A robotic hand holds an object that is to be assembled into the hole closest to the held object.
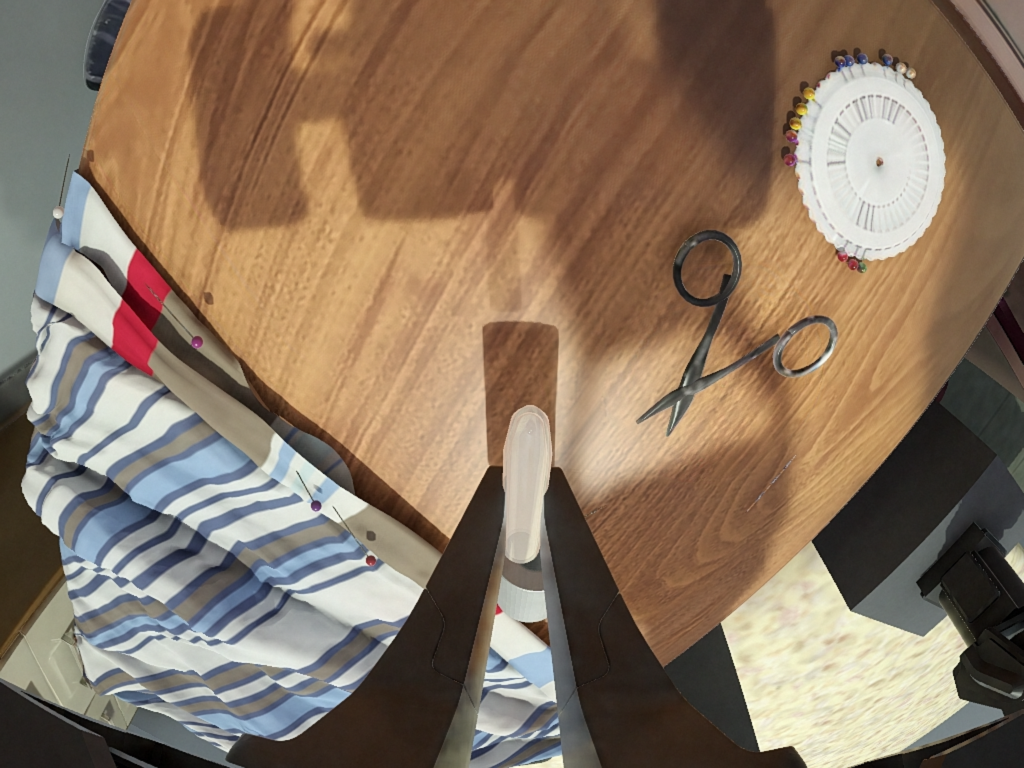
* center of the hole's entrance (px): [536, 549]
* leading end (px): [520, 545]
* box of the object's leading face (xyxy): [502, 528, 539, 563]
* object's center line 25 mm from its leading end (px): [523, 512]
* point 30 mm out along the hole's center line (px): [543, 508]
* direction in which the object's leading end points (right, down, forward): [-0.01, 0.60, 0.80]
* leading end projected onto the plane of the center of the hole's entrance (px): [520, 551]
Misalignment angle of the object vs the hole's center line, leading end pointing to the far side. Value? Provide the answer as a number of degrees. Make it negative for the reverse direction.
0.9
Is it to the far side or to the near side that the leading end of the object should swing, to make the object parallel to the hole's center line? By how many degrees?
near side, 0.9°
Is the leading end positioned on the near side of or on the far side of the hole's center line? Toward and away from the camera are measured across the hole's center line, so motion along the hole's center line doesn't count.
near side
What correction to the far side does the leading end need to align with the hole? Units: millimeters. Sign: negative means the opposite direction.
1.4
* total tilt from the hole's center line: 1.0°
